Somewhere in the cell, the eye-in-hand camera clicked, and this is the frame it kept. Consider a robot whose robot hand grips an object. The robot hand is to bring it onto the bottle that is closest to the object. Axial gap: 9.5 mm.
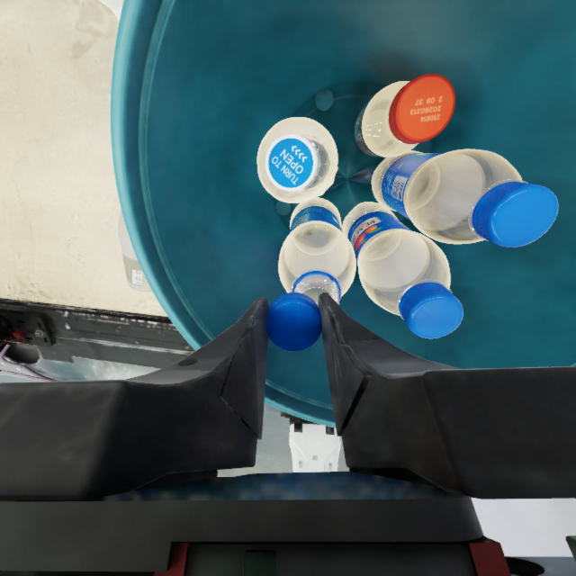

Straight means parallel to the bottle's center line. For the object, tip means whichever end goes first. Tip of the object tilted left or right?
Left

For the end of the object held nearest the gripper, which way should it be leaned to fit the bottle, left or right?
left

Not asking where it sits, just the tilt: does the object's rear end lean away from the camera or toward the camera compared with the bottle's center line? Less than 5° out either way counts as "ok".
Toward

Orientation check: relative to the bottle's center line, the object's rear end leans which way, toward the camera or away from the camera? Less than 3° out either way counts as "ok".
Toward

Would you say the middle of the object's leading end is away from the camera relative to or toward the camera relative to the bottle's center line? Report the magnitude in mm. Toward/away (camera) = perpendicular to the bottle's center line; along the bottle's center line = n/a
Away, 4.2 mm

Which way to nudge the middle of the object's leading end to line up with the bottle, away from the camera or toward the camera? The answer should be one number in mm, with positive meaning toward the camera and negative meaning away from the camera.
+4.2

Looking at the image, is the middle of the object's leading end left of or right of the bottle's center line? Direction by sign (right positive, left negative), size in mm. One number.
-12.4

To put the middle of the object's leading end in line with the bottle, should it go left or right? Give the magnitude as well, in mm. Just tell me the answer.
Right, 12.4 mm

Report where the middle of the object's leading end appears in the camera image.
(293, 318)

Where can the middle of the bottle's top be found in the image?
(316, 304)

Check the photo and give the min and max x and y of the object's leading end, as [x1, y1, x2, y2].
[267, 292, 321, 343]

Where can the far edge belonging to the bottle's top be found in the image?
(314, 322)

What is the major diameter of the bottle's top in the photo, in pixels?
43 px

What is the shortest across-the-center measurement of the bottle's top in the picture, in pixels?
36 px

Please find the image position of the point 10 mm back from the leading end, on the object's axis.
(294, 324)

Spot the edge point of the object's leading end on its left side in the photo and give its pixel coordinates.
(267, 317)

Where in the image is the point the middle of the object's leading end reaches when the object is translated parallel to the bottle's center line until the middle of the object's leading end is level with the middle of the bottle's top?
(295, 309)

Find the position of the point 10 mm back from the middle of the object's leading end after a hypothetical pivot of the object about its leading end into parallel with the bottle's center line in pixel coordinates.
(292, 328)

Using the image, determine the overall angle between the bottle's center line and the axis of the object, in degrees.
15°
